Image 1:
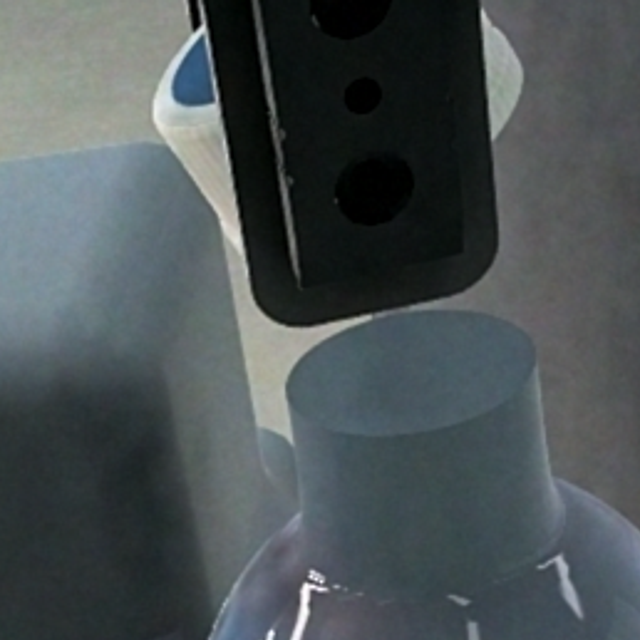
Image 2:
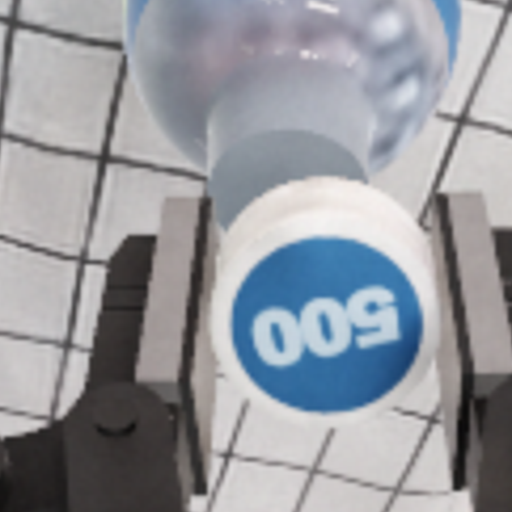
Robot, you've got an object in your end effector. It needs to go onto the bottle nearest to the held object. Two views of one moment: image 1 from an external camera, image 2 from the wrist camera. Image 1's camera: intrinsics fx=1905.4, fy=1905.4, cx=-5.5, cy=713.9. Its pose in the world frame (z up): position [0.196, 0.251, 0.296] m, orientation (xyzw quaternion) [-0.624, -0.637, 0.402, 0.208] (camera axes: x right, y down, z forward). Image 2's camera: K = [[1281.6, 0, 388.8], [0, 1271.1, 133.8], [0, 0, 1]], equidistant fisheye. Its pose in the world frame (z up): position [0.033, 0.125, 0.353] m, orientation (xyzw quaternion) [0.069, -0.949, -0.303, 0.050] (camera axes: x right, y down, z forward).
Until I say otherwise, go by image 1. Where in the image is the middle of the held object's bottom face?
(374,158)

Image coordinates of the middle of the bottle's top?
(408,369)

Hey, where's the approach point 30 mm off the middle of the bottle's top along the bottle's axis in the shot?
(373,83)

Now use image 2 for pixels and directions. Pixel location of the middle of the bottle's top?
(288,194)

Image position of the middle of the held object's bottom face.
(325,283)

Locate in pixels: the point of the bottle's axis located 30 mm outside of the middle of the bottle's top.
(286,331)

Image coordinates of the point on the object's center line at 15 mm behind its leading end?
(326,321)

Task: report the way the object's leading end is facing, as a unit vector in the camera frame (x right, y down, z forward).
[-0.06, -0.22, 0.97]

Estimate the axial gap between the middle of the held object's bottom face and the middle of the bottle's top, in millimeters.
20.6 mm

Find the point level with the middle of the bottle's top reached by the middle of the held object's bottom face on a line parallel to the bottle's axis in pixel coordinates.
(323,193)

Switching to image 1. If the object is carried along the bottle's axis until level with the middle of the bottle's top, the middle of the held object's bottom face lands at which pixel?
(398,345)

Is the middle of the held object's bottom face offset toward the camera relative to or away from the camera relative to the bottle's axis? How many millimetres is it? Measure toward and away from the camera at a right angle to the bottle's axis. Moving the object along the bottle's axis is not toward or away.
Away, 5.3 mm

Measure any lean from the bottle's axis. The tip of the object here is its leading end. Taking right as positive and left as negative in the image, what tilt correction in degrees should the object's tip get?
-23°

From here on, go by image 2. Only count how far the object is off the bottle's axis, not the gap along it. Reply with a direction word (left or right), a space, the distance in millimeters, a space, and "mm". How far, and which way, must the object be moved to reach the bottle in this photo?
left 5.3 mm

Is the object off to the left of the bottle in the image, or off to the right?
It's off to the right.

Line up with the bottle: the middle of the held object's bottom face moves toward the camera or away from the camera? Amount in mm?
Away, 0.2 mm
